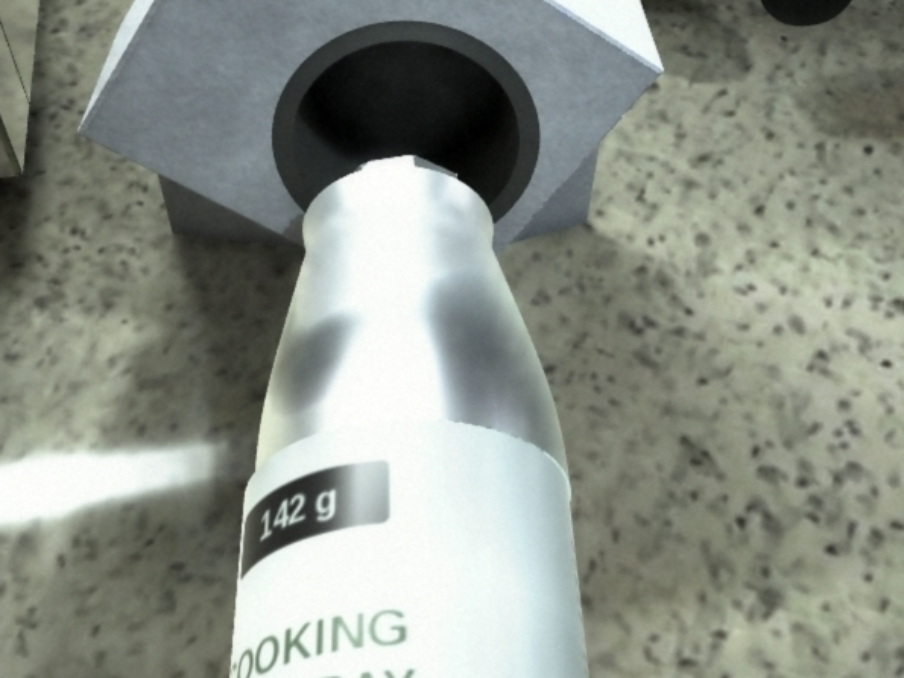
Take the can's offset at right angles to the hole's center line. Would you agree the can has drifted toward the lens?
No

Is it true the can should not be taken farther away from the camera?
Yes

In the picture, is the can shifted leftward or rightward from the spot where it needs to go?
It's shifted leftward.

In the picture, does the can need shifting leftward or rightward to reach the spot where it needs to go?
It needs shifting rightward.

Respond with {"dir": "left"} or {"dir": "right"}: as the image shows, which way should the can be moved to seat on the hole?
{"dir": "right"}

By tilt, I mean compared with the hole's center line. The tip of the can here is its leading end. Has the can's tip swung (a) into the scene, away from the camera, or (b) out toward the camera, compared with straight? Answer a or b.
b

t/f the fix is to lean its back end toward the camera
true

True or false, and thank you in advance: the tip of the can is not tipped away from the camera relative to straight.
True
